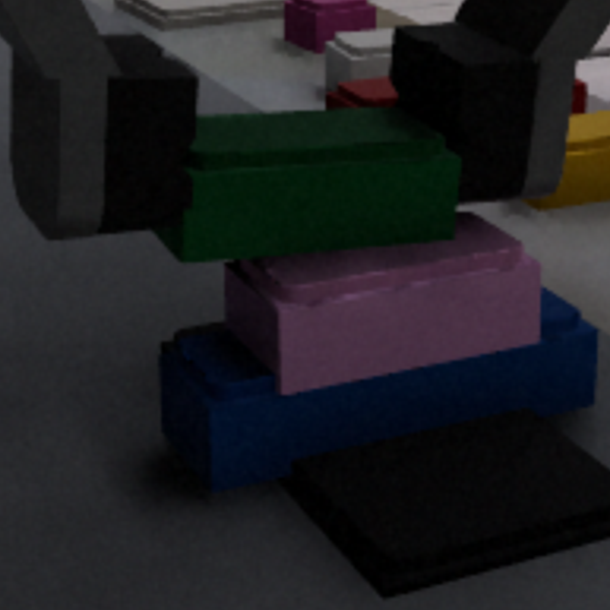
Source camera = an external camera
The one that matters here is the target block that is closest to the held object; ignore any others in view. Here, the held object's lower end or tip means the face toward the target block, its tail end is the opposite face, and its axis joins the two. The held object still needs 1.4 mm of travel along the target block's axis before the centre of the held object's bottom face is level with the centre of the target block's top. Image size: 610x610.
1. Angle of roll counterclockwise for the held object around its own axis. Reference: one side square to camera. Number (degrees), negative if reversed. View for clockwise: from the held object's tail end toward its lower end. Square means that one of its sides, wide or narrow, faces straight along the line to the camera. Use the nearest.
23
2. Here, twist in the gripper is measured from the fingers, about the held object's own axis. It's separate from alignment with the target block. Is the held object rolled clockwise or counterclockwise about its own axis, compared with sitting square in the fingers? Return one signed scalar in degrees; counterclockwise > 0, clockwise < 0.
-2
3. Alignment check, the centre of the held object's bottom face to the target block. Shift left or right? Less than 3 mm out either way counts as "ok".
right
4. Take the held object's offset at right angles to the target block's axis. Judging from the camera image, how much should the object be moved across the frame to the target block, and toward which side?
9.7 mm toward the right
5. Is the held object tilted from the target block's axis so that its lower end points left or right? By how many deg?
4° left
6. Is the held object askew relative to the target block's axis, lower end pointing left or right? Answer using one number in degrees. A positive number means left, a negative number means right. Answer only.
4
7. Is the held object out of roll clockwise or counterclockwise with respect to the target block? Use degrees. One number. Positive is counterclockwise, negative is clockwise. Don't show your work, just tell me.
-2
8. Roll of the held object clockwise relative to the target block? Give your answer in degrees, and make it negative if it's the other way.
2
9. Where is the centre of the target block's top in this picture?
(383, 246)
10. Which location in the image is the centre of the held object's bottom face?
(295, 227)
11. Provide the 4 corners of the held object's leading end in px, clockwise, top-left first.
(137, 214), (395, 195), (454, 239), (181, 263)
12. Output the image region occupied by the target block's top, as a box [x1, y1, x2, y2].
[234, 208, 531, 289]
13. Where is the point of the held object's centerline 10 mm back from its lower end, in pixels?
(301, 141)
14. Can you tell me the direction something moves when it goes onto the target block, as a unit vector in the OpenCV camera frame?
[-0.01, 0.94, 0.33]
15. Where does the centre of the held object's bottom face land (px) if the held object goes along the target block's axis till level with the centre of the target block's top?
(296, 238)
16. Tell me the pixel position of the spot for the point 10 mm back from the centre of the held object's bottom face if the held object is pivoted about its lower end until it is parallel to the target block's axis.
(294, 141)
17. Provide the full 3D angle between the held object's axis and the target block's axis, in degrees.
4
